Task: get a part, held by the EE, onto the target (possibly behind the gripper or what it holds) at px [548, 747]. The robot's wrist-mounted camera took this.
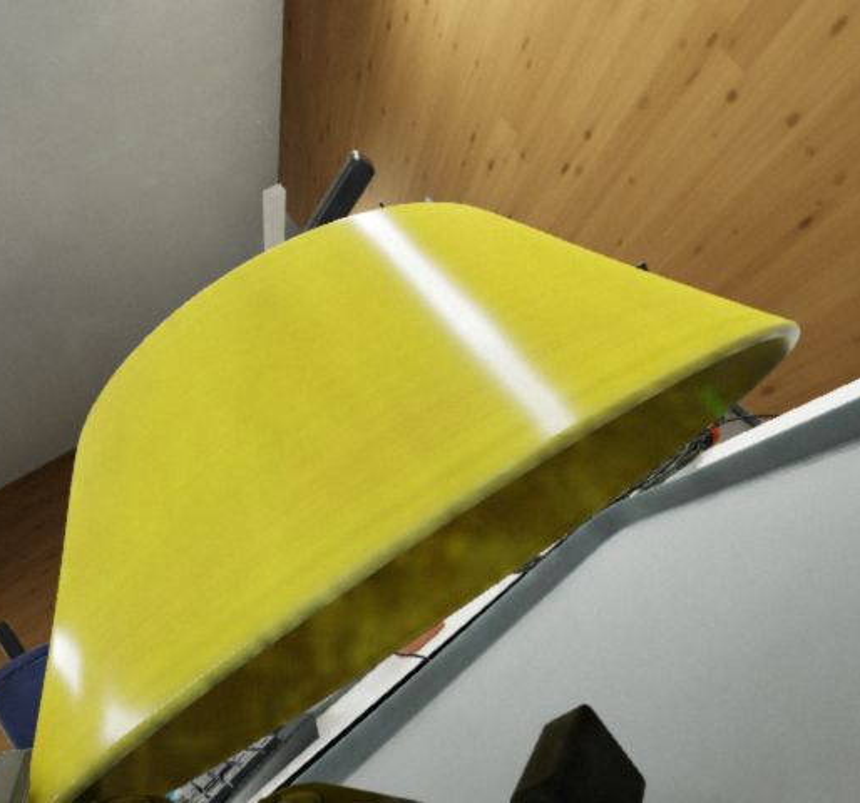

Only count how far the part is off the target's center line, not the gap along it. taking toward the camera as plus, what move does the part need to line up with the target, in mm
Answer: -3.6 mm
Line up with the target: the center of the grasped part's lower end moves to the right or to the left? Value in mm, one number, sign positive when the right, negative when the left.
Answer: -4.4
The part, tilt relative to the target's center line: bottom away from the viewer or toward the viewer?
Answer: Toward
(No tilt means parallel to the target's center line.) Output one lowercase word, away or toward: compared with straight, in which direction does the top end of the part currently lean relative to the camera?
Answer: away
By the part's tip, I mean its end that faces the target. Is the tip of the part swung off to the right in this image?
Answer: No.
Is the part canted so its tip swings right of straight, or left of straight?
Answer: Left
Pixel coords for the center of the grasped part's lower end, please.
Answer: (457, 590)
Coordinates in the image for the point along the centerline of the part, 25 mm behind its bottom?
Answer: (400, 501)
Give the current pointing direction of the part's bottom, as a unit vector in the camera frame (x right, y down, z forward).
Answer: [0.54, 0.78, -0.32]
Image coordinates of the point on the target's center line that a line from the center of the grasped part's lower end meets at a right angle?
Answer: (441, 601)
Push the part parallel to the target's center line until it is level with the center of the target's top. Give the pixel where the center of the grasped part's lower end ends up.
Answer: (566, 739)
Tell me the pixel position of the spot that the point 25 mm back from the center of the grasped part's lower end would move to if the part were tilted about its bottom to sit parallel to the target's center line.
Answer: (393, 503)
